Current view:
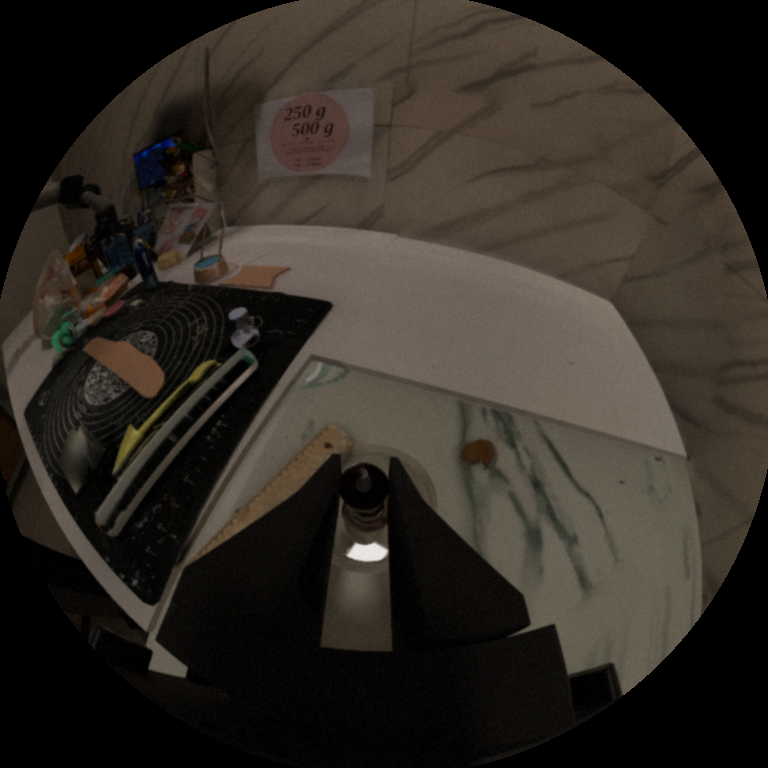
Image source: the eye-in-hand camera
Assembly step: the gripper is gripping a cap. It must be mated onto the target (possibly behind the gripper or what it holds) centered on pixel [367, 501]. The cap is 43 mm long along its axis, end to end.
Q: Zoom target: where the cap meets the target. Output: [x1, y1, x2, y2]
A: [300, 410, 440, 550]
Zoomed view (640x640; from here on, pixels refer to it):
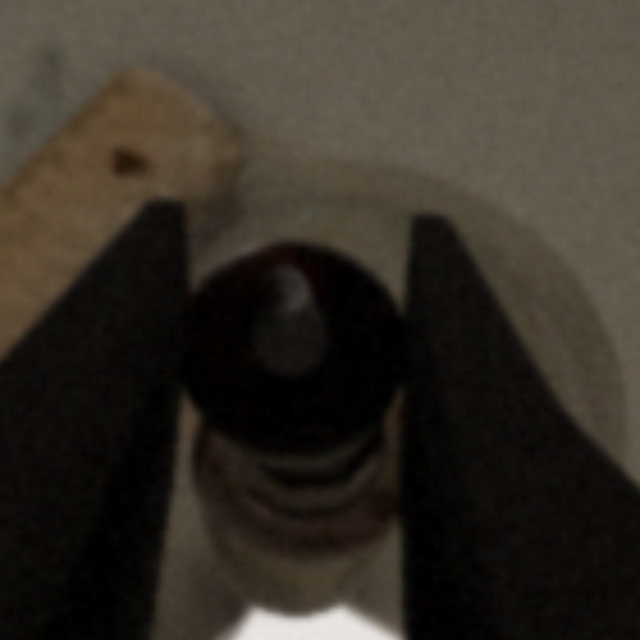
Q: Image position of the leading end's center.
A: (294, 367)
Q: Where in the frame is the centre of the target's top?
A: (310, 417)
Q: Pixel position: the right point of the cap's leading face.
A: (397, 372)
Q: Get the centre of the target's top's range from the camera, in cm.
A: 12.8 cm
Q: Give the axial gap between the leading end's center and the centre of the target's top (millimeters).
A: 4.1
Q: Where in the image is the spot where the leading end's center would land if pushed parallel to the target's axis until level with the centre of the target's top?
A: (294, 379)
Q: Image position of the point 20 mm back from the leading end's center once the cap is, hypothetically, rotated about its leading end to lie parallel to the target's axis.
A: (297, 294)
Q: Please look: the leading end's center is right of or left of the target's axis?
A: Left
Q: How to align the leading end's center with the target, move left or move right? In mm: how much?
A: 1.9 mm right
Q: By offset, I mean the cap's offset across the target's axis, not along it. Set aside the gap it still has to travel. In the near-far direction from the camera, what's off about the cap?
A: It's too far from the camera.
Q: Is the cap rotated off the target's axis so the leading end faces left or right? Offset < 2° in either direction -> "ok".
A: ok
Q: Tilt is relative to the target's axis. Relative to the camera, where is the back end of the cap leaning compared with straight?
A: Toward the camera
